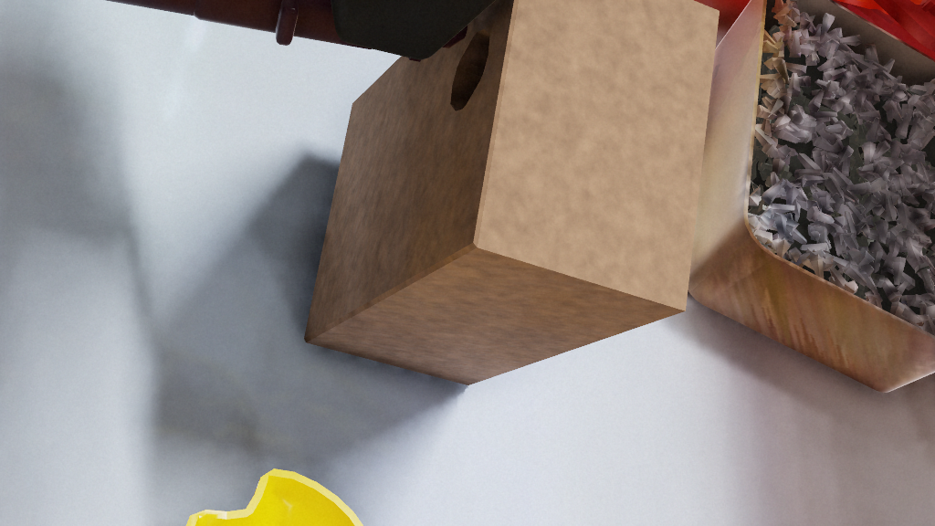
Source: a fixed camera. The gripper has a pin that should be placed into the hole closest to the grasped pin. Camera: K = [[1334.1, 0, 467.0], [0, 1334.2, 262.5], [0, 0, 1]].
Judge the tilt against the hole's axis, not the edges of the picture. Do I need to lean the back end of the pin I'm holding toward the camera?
Yes.
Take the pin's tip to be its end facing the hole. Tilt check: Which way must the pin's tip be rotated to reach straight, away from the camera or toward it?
The tip must be rotated 4° away from the camera.
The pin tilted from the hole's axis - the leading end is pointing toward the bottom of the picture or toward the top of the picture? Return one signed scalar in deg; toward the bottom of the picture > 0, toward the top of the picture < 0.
-9
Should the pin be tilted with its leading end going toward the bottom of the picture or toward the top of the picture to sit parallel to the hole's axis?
down
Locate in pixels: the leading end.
(465, 31)
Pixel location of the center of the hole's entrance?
(469, 70)
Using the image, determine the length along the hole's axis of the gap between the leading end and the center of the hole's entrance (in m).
0.003
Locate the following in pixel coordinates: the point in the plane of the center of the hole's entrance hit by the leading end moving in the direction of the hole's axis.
(480, 36)
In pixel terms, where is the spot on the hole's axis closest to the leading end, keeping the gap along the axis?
(454, 64)
